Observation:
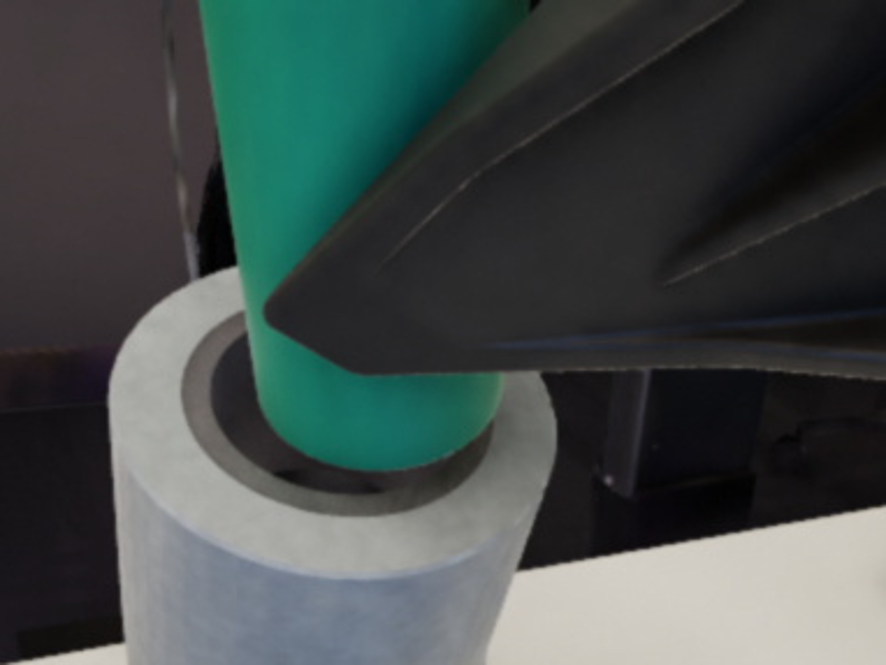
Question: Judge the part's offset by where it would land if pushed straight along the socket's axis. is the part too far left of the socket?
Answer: no
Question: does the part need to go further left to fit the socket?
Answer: yes
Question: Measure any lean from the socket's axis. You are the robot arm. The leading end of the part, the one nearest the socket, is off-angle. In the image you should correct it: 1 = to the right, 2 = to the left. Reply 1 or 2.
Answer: 2
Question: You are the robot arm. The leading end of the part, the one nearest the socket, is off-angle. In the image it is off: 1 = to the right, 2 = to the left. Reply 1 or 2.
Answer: 1
